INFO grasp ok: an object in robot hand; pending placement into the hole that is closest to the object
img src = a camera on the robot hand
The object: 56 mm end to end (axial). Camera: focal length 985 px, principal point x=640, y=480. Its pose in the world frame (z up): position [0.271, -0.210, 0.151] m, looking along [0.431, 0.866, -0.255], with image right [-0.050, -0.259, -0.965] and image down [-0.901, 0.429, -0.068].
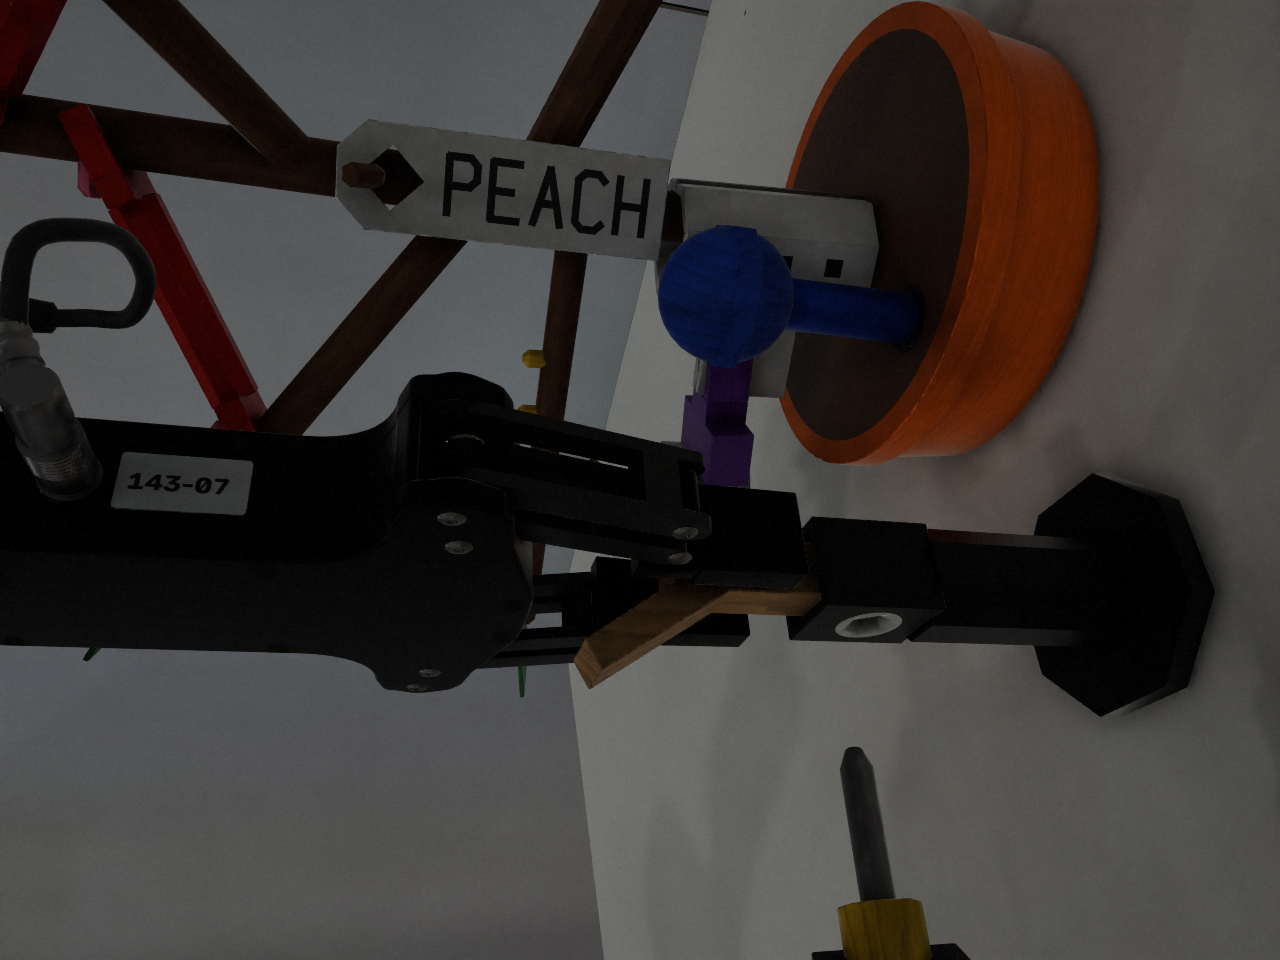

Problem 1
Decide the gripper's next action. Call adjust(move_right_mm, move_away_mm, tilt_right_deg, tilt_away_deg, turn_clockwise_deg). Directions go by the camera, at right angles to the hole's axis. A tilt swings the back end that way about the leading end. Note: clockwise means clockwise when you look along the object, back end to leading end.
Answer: adjust(7.5, 4.7, 1, 0, 0)
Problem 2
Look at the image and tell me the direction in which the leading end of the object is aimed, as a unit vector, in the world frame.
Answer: [1.00, 0.08, -0.01]
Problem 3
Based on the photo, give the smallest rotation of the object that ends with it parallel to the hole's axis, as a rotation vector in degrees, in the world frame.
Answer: [0, -1, 0]
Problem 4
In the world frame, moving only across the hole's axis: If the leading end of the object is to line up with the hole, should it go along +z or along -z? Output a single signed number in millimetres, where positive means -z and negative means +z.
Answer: 8.9
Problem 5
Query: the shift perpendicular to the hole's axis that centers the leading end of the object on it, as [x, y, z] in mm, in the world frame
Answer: [0.0, 0.5, -8.9]
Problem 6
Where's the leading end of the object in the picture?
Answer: x=853, y=748
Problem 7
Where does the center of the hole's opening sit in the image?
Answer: x=868, y=625
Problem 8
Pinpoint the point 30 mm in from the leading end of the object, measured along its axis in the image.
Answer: x=880, y=914
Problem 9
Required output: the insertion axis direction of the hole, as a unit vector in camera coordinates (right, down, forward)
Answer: [-0.07, -0.87, 0.50]
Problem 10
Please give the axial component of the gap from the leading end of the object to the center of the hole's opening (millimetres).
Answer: 26.0 mm
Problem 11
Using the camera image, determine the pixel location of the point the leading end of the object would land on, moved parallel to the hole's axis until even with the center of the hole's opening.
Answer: x=830, y=623
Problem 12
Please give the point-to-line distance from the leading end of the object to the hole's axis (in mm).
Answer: 8.9 mm
